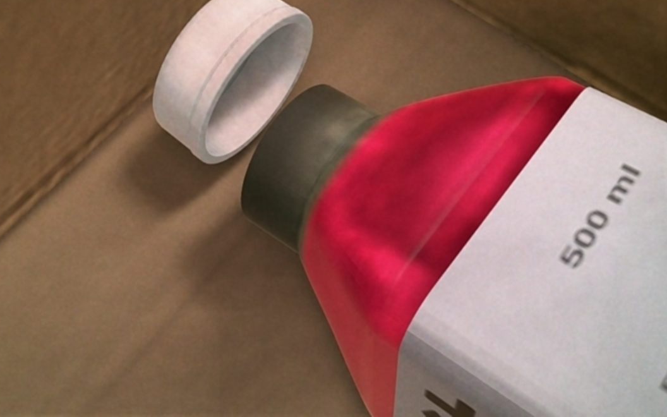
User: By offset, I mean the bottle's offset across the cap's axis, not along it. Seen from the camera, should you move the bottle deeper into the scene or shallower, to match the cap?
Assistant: Deeper

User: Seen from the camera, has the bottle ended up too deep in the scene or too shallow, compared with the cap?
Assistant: Too shallow

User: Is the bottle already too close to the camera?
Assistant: Yes

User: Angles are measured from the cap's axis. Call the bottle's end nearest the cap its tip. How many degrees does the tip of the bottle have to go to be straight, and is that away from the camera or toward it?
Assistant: 9°, toward the camera

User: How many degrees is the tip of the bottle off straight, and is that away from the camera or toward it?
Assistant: 9°, away from the camera

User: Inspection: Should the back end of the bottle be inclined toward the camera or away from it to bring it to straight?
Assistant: The back end should be inclined 9° away from the camera.

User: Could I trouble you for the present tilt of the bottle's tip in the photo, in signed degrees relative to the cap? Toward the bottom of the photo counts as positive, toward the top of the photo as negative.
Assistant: +5°

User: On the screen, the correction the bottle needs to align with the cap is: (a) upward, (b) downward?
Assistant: (a) upward
